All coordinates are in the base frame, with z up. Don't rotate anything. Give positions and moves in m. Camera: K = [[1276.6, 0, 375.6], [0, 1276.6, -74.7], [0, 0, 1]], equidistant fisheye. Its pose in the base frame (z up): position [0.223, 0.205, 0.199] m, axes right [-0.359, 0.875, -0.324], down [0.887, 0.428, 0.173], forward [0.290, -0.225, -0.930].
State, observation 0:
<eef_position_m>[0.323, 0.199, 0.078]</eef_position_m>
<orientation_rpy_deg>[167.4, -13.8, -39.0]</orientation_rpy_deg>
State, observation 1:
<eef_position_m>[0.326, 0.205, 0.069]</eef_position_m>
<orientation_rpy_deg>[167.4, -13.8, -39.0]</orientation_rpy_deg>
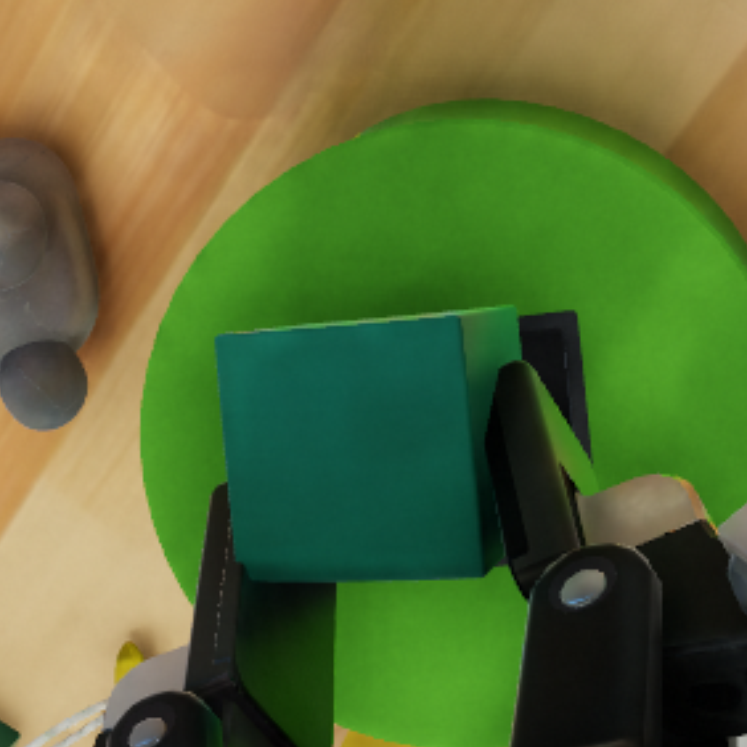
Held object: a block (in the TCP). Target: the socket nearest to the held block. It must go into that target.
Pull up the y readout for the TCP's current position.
0.205

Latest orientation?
[167.4, -13.8, -39.0]

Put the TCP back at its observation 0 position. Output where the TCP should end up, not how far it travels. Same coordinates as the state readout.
[0.323, 0.199, 0.078]
